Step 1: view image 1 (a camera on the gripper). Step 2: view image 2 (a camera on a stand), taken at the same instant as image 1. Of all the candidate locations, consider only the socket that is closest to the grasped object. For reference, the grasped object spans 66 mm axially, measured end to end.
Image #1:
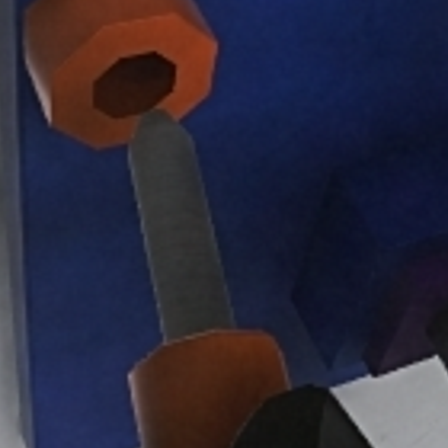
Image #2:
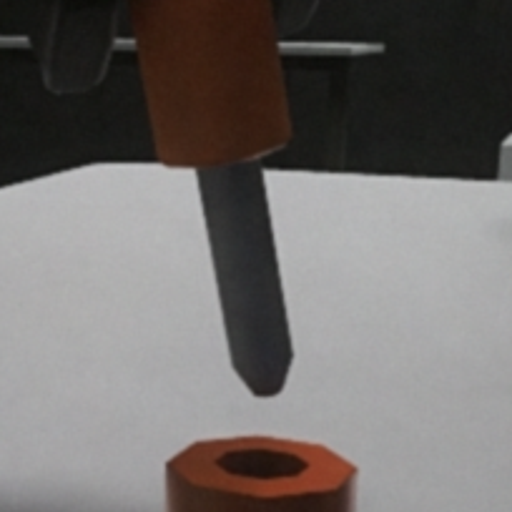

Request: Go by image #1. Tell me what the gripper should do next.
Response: Tilt the grasped object's rear end 12° right and 5° towards the camera, pivoting on its leading end. Shift the grasped object 0.29 cm away from the camera. Then push it straight in.
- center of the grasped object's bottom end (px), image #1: (153, 115)
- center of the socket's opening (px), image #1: (134, 86)
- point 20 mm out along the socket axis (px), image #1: (198, 219)
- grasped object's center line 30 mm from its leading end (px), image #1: (209, 378)
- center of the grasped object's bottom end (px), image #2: (268, 393)
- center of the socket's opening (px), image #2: (261, 463)
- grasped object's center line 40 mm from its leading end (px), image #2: (205, 33)
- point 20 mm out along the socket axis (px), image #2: (269, 288)
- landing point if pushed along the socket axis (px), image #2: (265, 455)
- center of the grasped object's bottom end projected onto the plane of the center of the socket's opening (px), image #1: (131, 69)
